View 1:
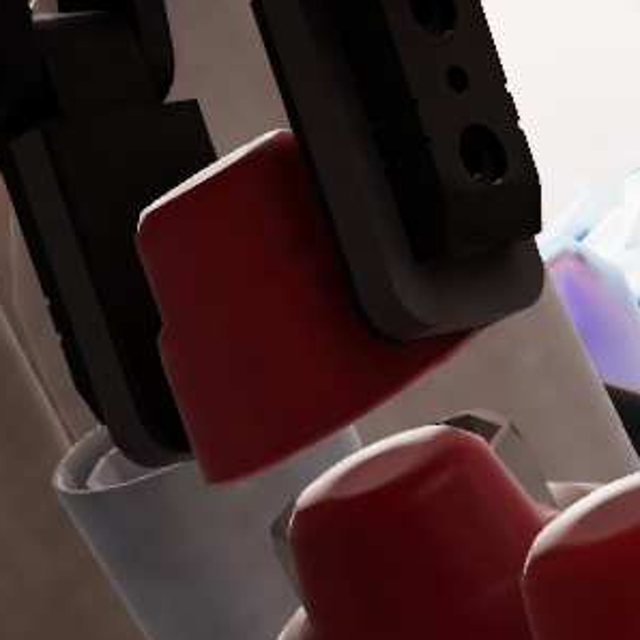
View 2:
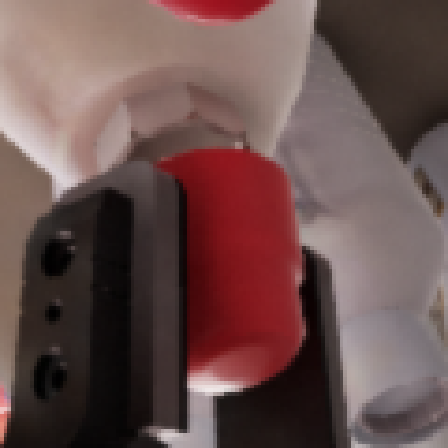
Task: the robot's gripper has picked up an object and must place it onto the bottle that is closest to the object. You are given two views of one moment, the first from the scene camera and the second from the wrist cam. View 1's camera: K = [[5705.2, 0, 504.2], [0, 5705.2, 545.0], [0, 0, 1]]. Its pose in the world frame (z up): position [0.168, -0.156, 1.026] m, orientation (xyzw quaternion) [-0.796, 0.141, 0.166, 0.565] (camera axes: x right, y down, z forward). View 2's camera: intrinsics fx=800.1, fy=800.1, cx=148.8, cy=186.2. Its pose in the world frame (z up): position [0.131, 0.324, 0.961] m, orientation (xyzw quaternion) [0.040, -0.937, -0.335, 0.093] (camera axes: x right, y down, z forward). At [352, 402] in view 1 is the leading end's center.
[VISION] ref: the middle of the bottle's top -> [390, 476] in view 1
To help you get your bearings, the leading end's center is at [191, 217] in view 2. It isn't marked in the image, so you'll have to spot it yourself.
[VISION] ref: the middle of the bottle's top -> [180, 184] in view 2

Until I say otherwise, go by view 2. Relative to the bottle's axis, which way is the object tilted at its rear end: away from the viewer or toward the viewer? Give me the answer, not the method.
away

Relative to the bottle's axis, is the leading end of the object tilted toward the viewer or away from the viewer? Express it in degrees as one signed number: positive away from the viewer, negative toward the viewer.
-10

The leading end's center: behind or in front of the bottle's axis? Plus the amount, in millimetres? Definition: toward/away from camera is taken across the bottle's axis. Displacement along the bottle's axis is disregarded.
0 mm
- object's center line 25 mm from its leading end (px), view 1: [226, 197]
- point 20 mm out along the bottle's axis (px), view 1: [307, 310]
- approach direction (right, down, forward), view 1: [0.42, 0.85, 0.31]
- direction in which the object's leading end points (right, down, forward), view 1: [0.52, 0.84, 0.15]
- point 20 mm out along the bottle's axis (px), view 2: [203, 264]
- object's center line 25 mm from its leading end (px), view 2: [234, 345]
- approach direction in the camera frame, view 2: [-0.15, -0.64, 0.76]
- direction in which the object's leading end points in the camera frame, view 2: [-0.23, -0.74, 0.63]
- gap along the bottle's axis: 9 mm
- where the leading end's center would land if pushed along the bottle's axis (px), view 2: [181, 182]
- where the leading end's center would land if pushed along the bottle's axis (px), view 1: [389, 477]
